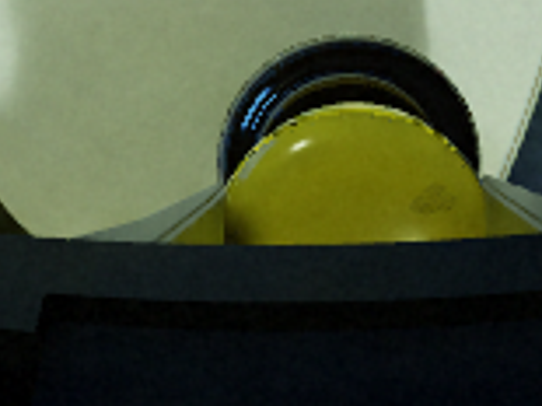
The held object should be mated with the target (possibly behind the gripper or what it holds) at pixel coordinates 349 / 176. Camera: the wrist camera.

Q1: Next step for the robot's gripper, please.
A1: Swing the held object's rear end 4° toward the top of the picture, pivoting on its leading end. Shift the held object 7.2 mm toward the top of the picture. Then push it straight on.
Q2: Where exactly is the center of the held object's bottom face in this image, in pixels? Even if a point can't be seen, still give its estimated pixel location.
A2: [354, 225]
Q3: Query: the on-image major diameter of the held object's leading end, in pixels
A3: 255
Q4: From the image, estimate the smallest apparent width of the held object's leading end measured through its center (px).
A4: 237
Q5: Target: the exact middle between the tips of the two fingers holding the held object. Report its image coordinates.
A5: [346, 203]
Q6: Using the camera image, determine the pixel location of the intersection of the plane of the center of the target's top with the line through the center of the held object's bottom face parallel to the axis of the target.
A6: [353, 218]
